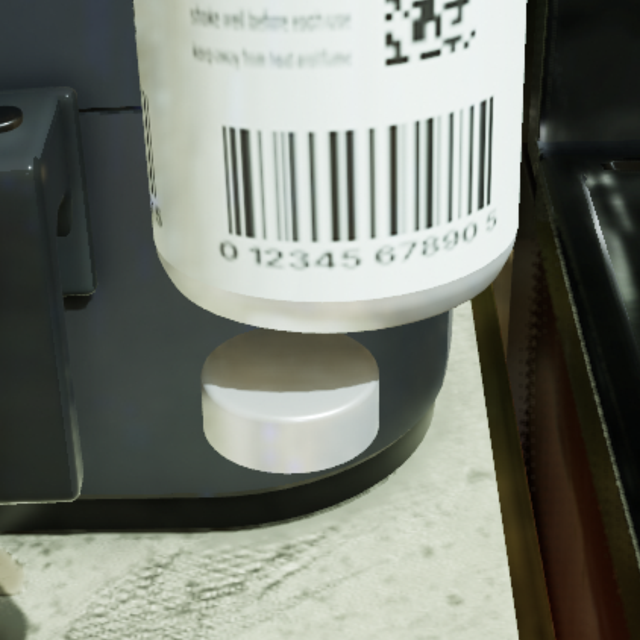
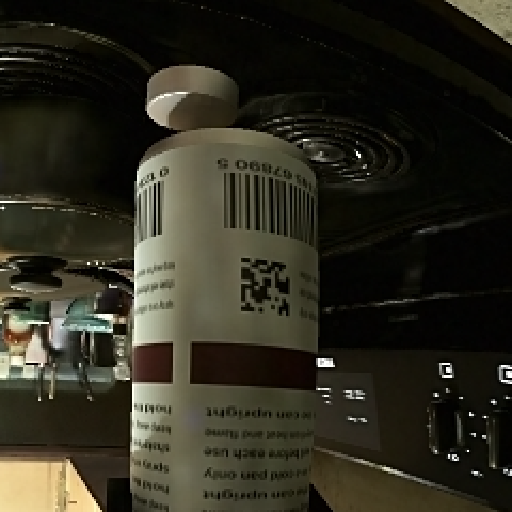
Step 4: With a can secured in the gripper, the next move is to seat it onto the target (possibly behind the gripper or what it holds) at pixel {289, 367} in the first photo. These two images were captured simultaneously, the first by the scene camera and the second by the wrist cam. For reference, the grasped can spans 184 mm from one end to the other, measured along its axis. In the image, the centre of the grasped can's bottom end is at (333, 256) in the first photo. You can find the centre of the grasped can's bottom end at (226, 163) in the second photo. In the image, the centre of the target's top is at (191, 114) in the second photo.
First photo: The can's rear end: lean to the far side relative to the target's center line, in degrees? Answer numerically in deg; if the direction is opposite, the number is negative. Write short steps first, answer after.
Leading end at (333, 256)
30 mm back along its center line: (328, 62)
If it were straight, that would be at (331, 65)
The difference has a component of 3.5 px to the far side
At about 2.57 px/mm, that's 3.5 / 2.57 = 1.4 mm
Its rear end leans asin(1.4 / 30) = 3° that way, so its leading end points to the near side
Answer: 3
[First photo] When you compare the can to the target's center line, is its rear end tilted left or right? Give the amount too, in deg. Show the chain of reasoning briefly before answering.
Leading end at (333, 256)
30 mm back along its center line: (328, 62)
If it were straight, that would be at (331, 65)
The difference has a component of 3.6 px left
At about 7.25 px/mm, that's 3.6 / 7.25 = 0.5 mm
Its rear end leans asin(0.5 / 30) = 1° that way, so its leading end points right
Answer: left, 1°
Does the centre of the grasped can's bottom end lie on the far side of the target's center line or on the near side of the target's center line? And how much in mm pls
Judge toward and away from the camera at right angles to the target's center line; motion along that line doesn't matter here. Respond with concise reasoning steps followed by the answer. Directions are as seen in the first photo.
The first photo: leading end at (333, 256), target at (289, 367)
The second photo: leading end at (226, 163), target at (191, 114)
Let g be the gap along the axis, d the offset away from the first photo's camera, and s the offset to the right in the first photo
s ≈ 6.7 mm
In the first photo it looks 16.4 mm out along the axis: 0.85 g + 0.53 d - 0.01 s = 16.4
In the second photo it looks 10.9 mm across the axis (right is positive): 0.96 d - 0.26 s = 10.9
Solving: g = 11.2 mm, d = 13.2 mm
Answer: far side, 13.2 mm
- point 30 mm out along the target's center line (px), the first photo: (284, 180)
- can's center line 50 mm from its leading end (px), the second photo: (226, 321)
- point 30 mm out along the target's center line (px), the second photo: (186, 205)
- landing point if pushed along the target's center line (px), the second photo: (227, 132)
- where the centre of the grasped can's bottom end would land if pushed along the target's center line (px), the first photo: (333, 321)
